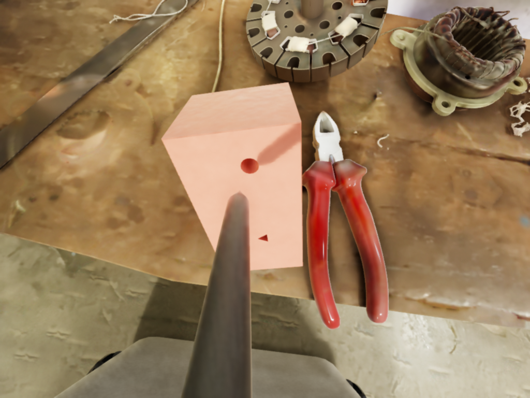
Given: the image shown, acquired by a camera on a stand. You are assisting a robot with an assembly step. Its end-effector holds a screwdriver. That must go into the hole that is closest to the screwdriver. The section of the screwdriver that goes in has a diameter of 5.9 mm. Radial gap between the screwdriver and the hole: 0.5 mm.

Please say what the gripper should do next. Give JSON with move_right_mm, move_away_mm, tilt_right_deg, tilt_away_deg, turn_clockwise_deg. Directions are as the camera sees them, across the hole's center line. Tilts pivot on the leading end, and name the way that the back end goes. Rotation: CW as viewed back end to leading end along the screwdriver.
{"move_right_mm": 2.7, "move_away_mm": 0.8, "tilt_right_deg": -1, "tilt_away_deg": 22, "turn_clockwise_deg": 0}

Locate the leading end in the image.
(239, 190)

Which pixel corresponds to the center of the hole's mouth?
(249, 166)

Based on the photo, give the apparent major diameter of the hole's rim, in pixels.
18 px

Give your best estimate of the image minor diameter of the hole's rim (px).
15 px

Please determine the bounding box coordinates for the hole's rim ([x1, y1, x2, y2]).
[240, 158, 258, 173]

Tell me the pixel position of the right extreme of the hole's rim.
(258, 167)

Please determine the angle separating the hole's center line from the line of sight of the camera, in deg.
34°

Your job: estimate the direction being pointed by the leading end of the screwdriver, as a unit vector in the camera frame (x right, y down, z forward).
[-0.08, -0.35, 0.93]

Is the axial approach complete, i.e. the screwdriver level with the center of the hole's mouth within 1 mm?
No

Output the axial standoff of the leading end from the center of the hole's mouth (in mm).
15.5 mm

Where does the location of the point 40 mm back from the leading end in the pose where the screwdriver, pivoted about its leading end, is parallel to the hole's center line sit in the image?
(224, 328)

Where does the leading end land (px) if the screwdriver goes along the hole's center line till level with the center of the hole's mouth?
(242, 163)
